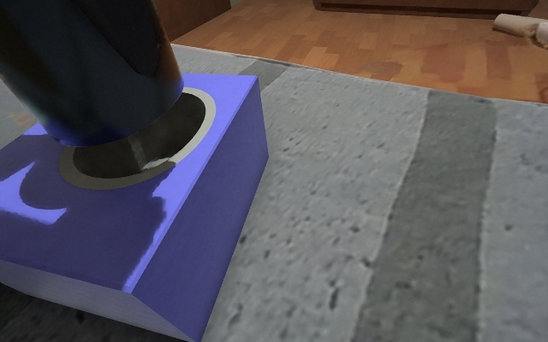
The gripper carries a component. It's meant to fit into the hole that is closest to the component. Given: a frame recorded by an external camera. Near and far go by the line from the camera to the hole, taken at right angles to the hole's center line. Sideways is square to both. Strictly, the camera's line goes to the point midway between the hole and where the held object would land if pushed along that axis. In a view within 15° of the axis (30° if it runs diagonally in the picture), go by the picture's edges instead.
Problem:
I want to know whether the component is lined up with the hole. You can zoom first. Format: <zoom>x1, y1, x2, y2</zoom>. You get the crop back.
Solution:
<zoom>0, 0, 280, 280</zoom>
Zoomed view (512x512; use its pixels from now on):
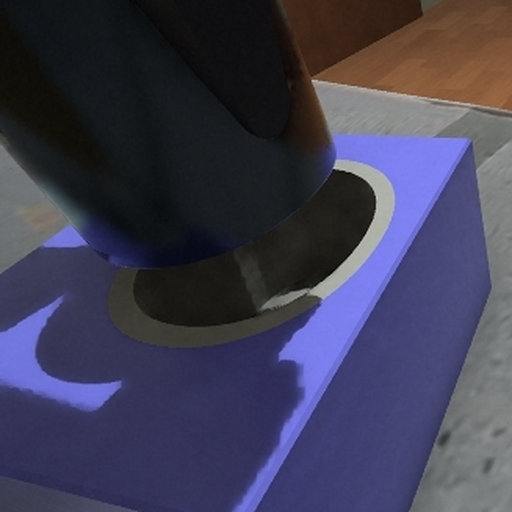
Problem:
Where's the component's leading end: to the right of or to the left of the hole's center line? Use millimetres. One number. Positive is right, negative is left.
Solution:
-2
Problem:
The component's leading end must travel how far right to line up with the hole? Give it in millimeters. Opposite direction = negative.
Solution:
2
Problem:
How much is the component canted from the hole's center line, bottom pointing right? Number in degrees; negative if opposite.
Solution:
1
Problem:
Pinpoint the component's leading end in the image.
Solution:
(225, 186)
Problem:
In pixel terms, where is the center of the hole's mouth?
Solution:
(263, 233)
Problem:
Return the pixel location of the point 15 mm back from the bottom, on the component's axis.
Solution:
(164, 81)
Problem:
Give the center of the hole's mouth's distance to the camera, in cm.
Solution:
8.7 cm
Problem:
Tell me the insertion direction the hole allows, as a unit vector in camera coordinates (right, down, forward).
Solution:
[0.08, 0.69, 0.72]
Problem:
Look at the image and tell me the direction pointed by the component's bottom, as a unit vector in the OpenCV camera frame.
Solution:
[0.10, 0.69, 0.72]
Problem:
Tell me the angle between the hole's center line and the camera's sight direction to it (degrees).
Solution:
60
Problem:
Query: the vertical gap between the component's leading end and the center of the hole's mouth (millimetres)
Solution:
9
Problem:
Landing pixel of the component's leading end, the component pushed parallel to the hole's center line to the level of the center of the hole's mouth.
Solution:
(252, 234)
